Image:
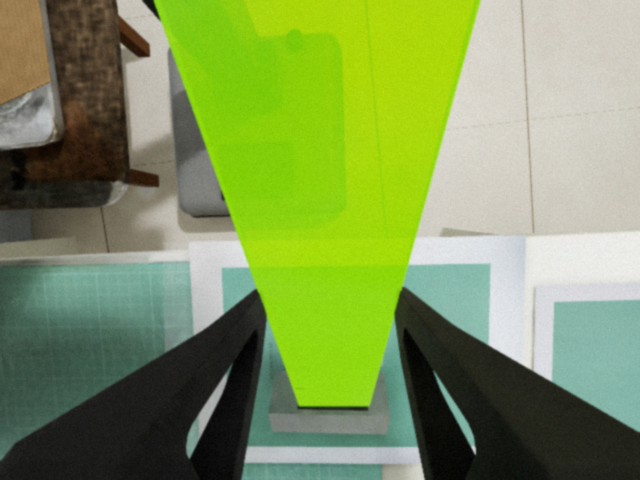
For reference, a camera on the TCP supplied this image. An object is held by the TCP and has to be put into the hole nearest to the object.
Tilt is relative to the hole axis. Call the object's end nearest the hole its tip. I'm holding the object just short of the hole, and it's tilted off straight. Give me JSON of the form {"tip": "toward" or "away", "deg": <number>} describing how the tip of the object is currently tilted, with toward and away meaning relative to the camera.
{"tip": "away", "deg": 13}
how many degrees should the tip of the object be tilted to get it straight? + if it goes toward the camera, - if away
+13°
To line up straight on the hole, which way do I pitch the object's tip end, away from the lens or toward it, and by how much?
Toward the lens, 13°
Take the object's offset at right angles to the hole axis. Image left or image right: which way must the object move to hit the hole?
Image left
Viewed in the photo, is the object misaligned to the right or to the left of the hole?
Right
